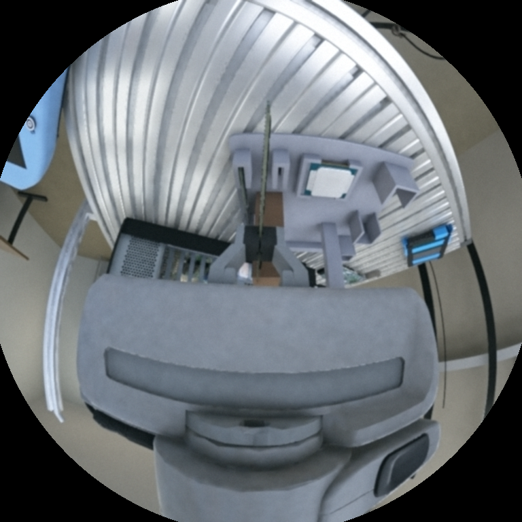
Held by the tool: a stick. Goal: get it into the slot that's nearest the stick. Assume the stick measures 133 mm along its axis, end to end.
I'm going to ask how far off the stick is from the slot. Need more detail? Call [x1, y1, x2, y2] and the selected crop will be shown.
[170, 120, 370, 320]
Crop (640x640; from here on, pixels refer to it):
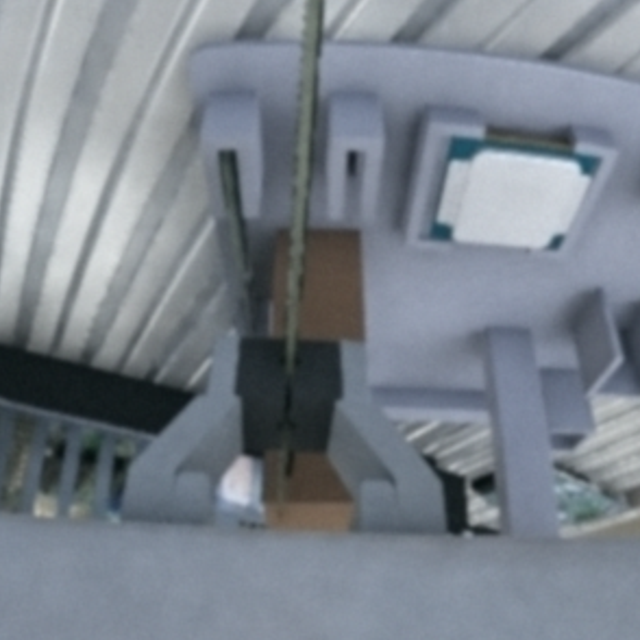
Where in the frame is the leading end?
(281, 468)
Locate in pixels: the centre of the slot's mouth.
(290, 428)
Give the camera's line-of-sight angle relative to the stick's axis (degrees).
30°
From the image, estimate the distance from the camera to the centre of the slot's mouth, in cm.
18.8 cm
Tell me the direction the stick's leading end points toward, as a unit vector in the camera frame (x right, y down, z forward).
[-0.04, 0.52, 0.85]
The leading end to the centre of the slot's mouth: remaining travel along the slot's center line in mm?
9.8 mm
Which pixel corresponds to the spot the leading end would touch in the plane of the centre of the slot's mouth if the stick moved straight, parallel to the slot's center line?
(282, 480)
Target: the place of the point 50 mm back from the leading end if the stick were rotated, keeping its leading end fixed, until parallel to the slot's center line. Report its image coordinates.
(274, 384)
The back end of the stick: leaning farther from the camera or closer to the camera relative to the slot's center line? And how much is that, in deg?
Farther, 9°
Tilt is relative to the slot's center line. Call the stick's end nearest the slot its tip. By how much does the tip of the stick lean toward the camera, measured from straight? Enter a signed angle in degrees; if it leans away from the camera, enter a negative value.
9°
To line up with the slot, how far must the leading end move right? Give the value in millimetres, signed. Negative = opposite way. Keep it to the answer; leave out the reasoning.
3.2
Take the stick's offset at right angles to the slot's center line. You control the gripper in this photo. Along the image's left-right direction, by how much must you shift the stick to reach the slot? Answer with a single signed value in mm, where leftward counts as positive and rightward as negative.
-3.2 mm
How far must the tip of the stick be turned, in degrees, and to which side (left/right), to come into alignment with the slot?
4 degrees, right
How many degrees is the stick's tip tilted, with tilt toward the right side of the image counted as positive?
-4°
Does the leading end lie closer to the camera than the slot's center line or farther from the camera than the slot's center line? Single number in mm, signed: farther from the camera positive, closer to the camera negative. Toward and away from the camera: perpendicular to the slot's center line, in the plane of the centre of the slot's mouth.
-16.9
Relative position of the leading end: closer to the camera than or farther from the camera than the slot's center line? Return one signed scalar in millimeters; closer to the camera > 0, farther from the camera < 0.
16.9
